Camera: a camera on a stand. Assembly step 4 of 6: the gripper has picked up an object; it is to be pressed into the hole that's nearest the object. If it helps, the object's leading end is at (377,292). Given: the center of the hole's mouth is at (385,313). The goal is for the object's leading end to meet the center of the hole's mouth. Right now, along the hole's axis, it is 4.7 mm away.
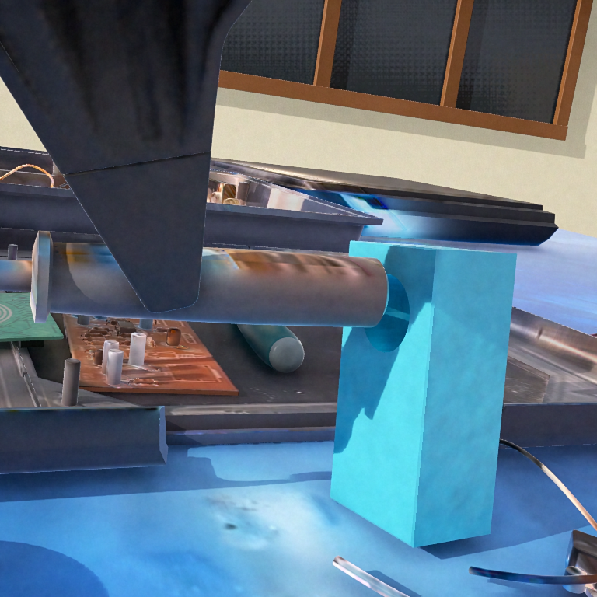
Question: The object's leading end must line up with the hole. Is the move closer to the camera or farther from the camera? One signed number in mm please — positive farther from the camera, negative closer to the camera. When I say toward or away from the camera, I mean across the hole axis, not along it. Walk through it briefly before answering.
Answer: Leading end at (377,292), hole at (385,313)
Gap along the axis ≈ 4.7 mm
Pushed straight in, it lands at (393,293)
Its miss has a component of 7.9 px closer to the camera
Scale that way ≈ 2.41 px/mm
Offset = 7.9 / 2.41 = 3.3 mm
So: 3.3
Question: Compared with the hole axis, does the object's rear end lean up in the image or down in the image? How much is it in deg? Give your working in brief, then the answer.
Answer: Leading end at (377,292)
50 mm back along its center line: (176,283)
If it were straight, that would be at (190,288)
The difference has a component of 5.8 px up in the image
At about 4.52 px/mm, that's 5.8 / 4.52 = 1.3 mm
Its rear end leans asin(1.3 / 50) = 1° that way, so its leading end points down in the image
So: Up, 1°
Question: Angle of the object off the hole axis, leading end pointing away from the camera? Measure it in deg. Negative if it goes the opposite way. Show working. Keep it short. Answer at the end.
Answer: If it were straight, the object would be seen about 54° from end-on
It's seen about 65° from end-on
Its rear end leans 65 - 54 = 11° farther from the camera, so its leading end points closer to the camera
So: -11
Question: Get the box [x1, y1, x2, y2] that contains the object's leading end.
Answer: [363, 258, 393, 327]
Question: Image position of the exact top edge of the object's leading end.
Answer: (379,258)
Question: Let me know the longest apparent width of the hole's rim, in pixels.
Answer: 78 px
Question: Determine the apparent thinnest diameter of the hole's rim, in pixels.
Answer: 47 px
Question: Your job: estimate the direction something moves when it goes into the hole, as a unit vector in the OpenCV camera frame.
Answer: [0.86, 0.02, 0.51]
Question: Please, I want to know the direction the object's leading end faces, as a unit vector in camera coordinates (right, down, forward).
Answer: [0.94, 0.04, 0.33]
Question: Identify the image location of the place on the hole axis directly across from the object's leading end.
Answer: (369,313)
